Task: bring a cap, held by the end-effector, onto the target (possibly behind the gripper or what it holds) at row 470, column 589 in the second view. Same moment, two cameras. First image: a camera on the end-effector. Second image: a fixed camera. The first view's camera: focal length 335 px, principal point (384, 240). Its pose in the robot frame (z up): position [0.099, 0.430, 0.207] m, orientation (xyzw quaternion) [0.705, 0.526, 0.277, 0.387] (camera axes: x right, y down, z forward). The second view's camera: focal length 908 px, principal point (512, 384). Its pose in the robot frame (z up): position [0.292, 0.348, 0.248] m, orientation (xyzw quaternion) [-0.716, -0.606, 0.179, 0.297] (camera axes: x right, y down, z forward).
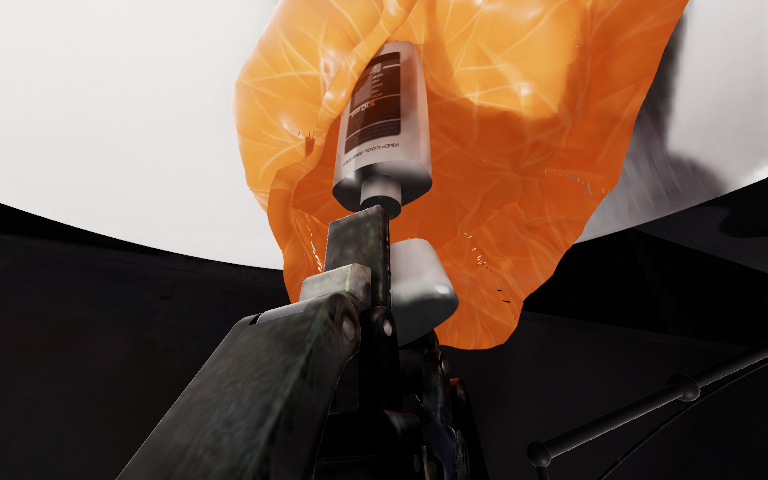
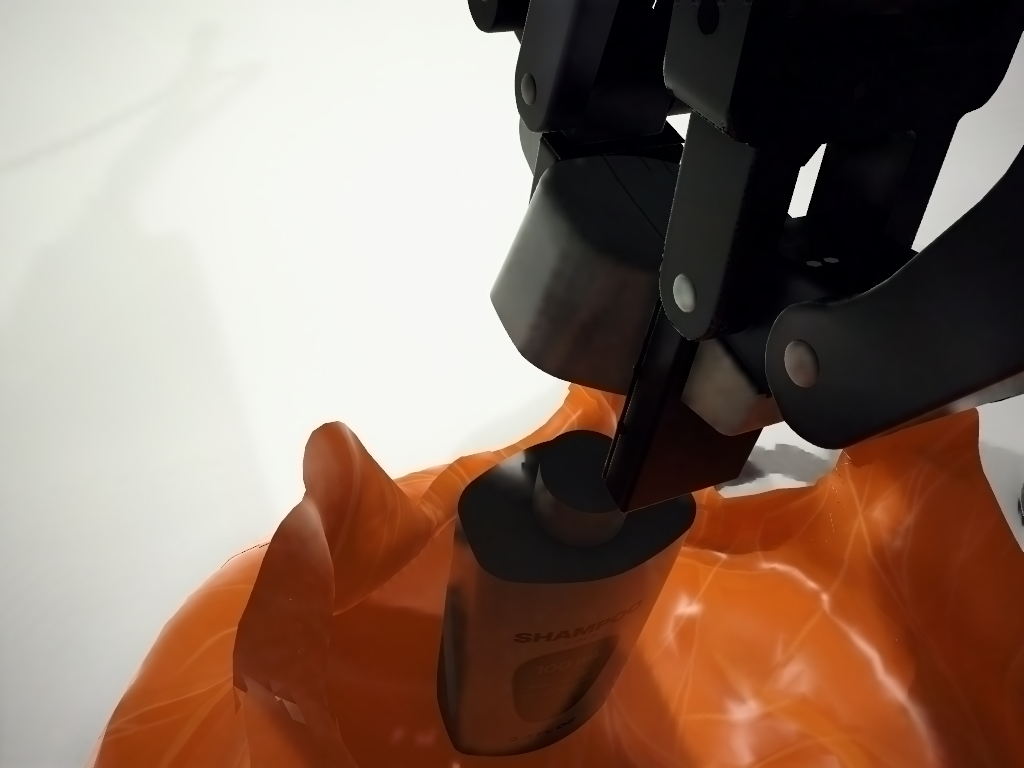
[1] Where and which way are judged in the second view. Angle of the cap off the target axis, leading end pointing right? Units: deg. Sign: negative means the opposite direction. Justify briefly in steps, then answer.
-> Leading end at (629, 330)
10 mm back along its center line: (660, 279)
If it were straight, that would be at (643, 282)
The difference has a component of 14.6 px right
At about 6.96 px/mm, that's 14.6 / 6.96 = 2.1 mm
Its rear end leans asin(2.1 / 10) = 12° that way, so its leading end points left
=> -12

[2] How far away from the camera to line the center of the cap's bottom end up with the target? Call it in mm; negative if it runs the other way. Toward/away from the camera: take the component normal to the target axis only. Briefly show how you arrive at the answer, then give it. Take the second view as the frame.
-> The second view: leading end at (629, 330), target at (589, 470)
The first view: leading end at (379, 277), target at (380, 209)
Let g be the gap along the axis, d the offset away from the second view's camera, and s the offset to the right in the second view
s ≈ 0.0 mm
In the second view it looks 22.1 mm out along the axis: 0.59 g + 0.8 d = 22.1
In the first view it looks 25.1 mm out along the axis: 0.78 g - 0.61 d + 0.1 s = 25.1
Solving: g = 34.1 mm, d = 2.5 mm
=> -2.5

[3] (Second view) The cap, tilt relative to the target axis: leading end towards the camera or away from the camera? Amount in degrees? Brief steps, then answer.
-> If it were straight, the cap would be seen about 46° from end-on
It's seen about 59° from end-on
Its rear end leans 59 - 46 = 13° away from the camera, so its leading end points towards the camera
=> 13 degrees towards
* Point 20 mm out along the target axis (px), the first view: (379, 248)
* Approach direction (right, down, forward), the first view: [0.02, -0.84, 0.55]
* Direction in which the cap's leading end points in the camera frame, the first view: [-0.23, -0.70, 0.67]
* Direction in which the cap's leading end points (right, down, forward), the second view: [-0.36, 0.71, 0.60]
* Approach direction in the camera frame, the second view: [-0.10, 0.64, 0.76]
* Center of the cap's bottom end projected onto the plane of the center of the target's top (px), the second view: (591, 459)
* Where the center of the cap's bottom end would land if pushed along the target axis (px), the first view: (381, 205)

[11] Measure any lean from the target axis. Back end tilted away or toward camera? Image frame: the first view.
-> toward

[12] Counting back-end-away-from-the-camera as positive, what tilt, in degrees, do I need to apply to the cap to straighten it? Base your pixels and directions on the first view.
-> 11 degrees
